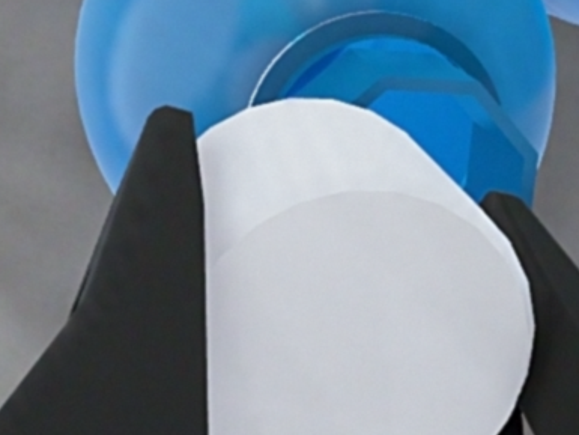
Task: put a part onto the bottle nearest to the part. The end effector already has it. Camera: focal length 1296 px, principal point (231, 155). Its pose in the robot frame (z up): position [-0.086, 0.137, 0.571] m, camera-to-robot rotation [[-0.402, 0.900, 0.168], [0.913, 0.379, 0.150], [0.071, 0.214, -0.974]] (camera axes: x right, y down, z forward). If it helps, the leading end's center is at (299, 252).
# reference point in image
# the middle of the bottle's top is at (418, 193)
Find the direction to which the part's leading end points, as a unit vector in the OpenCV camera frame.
[-0.14, -0.28, 0.95]

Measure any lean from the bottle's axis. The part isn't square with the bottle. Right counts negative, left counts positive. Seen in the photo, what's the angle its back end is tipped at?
-4°

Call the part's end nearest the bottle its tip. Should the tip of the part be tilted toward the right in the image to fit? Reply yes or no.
yes

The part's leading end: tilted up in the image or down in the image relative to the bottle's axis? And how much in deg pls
Up, 4°

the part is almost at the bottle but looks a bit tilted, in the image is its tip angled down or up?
its tip is angled up.

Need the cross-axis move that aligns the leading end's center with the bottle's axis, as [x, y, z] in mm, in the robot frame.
[-8.9, 10.2, 0.0]

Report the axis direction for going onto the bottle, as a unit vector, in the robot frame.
[0.00, 0.00, -1.00]

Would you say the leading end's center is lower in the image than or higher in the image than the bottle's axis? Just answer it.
Lower

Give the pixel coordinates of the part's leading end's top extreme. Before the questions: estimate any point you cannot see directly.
(303, 97)

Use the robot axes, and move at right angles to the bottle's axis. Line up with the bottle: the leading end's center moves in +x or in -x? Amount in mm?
-x, 8.9 mm

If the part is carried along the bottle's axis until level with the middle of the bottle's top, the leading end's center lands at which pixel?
(291, 234)
